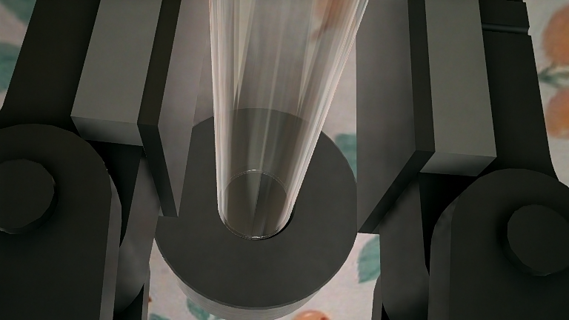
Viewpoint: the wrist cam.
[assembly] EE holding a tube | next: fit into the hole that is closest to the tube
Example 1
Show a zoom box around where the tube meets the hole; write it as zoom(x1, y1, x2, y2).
zoom(100, 40, 380, 320)
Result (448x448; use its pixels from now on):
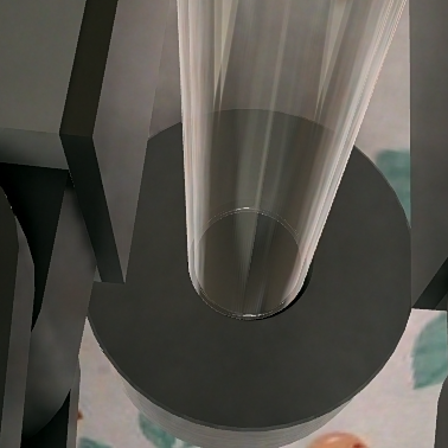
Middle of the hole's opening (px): [250, 258]
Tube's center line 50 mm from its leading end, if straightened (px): [268, 139]
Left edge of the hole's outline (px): [188, 247]
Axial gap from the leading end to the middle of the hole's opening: 4.3 mm
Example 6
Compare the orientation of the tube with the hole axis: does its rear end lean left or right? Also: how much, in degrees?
0°
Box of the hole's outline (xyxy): [187, 199, 313, 320]
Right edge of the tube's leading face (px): [306, 272]
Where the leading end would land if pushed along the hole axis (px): [246, 269]
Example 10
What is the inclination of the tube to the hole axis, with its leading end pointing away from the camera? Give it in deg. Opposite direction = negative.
-1
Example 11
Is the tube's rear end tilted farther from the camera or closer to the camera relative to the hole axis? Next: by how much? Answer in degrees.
Farther, 1°
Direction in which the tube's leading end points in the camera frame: [-0.09, 0.37, 0.92]
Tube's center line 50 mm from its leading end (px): [267, 133]
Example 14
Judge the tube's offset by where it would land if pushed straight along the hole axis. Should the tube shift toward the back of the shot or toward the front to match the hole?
Toward the back
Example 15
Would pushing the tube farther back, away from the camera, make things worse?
No
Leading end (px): [247, 262]
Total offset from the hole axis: 2.1 mm
